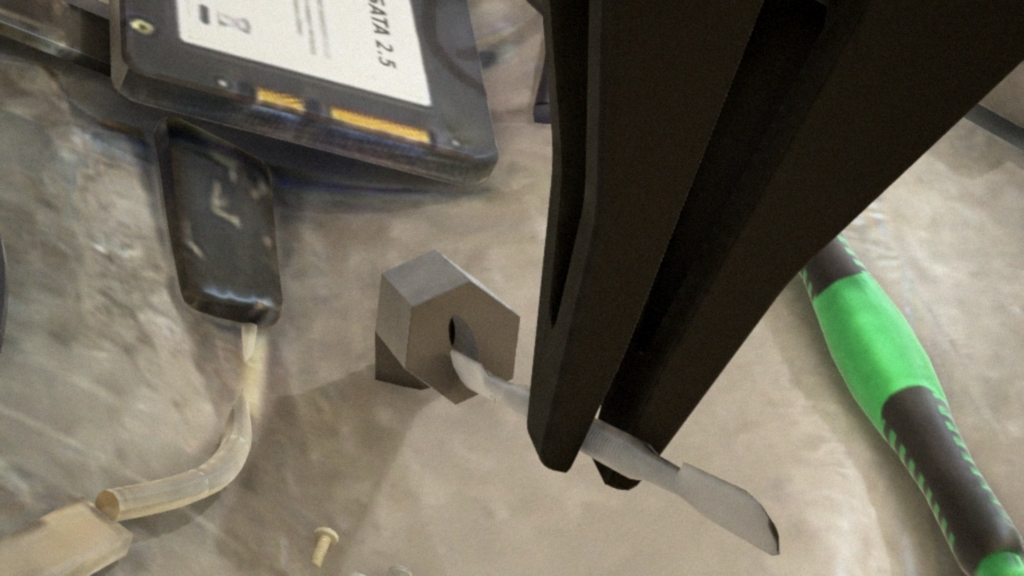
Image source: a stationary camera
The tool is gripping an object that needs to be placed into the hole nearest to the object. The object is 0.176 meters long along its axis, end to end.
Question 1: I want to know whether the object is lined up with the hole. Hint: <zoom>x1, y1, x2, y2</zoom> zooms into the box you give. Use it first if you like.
<zoom>360, 280, 520, 440</zoom>
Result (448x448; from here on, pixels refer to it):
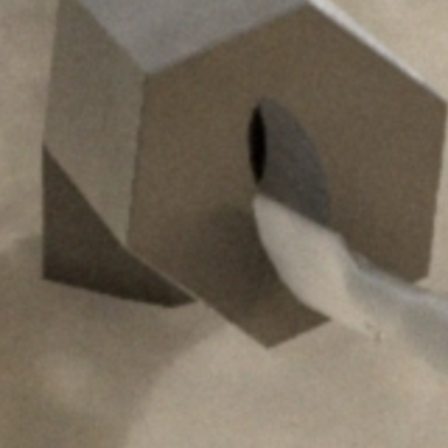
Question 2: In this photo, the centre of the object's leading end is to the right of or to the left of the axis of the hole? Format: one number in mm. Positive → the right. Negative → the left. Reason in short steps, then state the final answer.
Leading end at (267, 241), hole at (289, 176)
Gap along the axis ≈ 0.2 mm
Pushed straight in, it lands at (267, 240)
Its miss has a component of 22.5 px to the left
Scale that way ≈ 18.71 px/mm
Offset = 22.5 / 18.71 = 1.2 mm
So: -1.2
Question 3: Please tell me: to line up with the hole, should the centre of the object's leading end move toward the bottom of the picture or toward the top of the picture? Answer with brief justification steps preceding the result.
Leading end at (267, 241), hole at (289, 176)
Gap along the axis ≈ 0.2 mm
Pushed straight in, it lands at (267, 240)
Its miss has a component of 64.0 px toward the bottom of the picture
Scale that way ≈ 18.68 px/mm
Offset = 64.0 / 18.68 = 3.4 mm
So: up
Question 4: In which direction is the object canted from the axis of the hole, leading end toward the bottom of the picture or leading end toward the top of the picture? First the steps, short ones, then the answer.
Leading end at (267, 241)
50 mm back along its center line: (436, 327)
If it were straight, that would be at (416, 405)
The difference has a component of 77.0 px toward the top of the picture
At about 21.12 px/mm, that's 77.0 / 21.12 = 3.6 mm
Its tail end leans asin(3.6 / 50) = 4° that way, so its leading end points toward the bottom of the picture
So: down
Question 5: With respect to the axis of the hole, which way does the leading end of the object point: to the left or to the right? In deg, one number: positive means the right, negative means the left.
-1
